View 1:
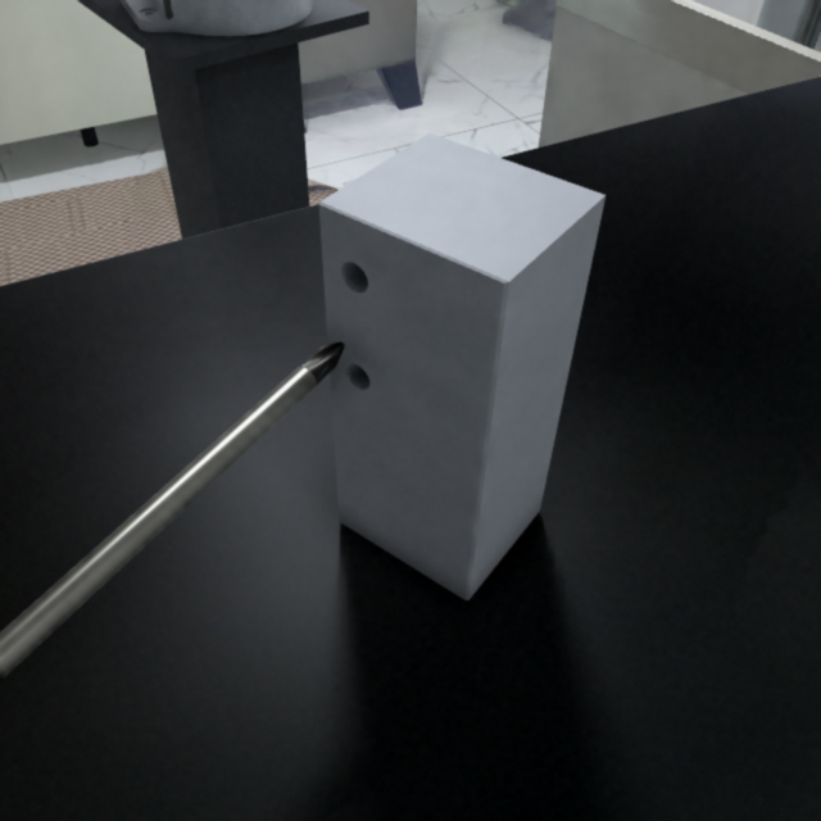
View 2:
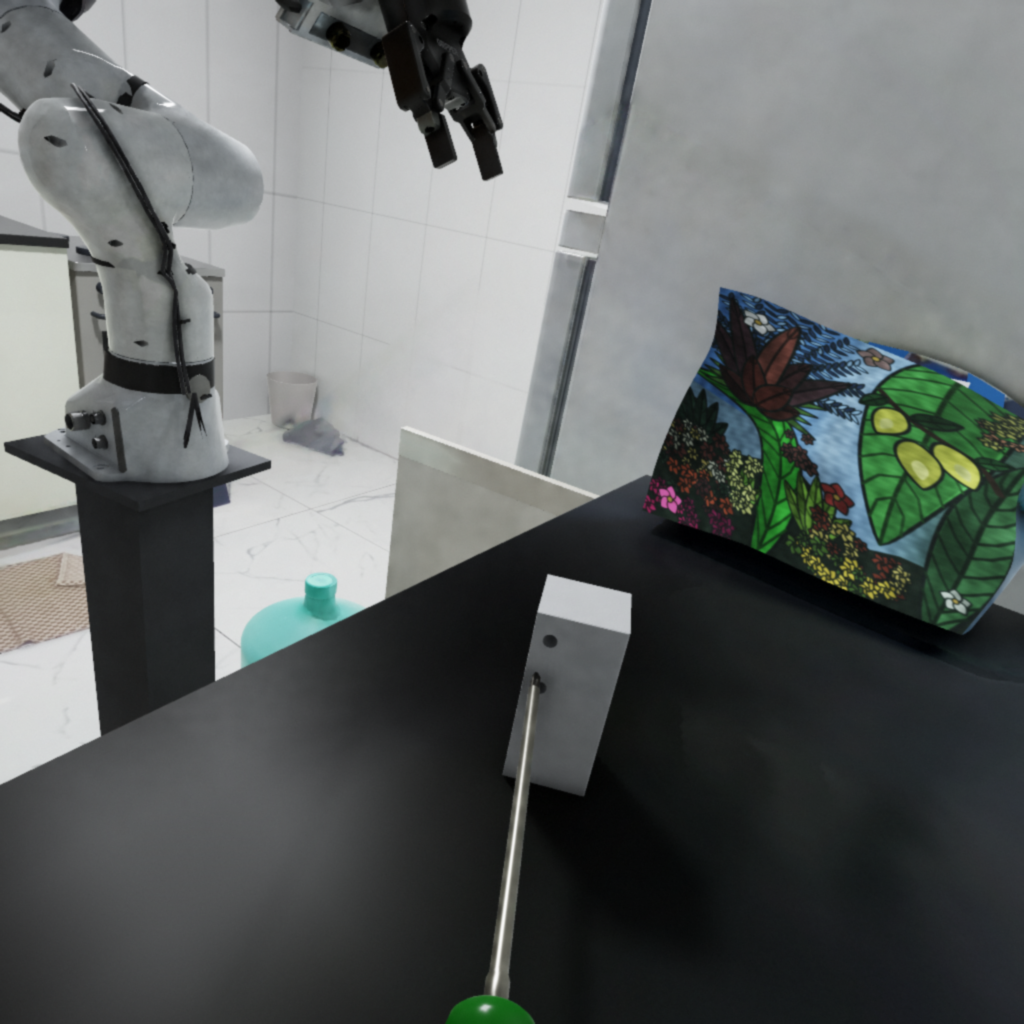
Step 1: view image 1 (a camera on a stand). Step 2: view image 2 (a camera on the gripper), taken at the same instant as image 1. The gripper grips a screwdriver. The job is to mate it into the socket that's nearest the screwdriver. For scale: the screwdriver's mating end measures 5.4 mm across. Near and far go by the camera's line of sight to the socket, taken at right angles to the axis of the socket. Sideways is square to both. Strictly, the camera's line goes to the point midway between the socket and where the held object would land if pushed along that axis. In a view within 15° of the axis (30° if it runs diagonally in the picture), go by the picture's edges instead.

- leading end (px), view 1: (342, 344)
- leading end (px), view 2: (536, 672)
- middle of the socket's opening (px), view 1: (357, 376)
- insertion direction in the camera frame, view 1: [0.59, -0.56, 0.58]
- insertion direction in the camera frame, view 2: [0.17, -0.37, 0.91]
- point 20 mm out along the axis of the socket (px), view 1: (297, 427)
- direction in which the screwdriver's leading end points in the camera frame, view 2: [0.11, -0.38, 0.92]
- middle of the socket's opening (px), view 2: (539, 687)
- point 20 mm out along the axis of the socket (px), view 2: (533, 715)
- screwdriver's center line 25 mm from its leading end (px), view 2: (531, 707)

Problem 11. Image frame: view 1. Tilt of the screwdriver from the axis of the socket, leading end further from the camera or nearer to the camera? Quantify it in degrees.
further, 3 degrees

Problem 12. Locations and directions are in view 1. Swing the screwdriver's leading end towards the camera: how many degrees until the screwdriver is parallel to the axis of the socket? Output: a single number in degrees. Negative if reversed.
3
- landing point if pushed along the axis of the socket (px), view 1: (346, 341)
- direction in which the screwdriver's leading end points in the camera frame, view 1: [0.54, -0.58, 0.61]
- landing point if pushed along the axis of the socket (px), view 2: (536, 671)

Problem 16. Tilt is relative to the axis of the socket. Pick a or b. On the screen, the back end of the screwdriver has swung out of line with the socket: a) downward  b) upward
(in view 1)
a

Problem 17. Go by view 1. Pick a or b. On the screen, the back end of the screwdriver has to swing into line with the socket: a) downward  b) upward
b

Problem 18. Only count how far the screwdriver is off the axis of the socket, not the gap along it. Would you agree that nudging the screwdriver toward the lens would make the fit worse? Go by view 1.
Yes

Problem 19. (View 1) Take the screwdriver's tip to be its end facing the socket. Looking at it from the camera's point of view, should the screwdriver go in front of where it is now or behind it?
behind
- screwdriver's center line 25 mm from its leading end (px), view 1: (268, 411)

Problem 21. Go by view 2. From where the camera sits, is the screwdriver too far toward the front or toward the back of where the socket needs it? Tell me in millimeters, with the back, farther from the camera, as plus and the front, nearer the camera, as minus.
-9 mm
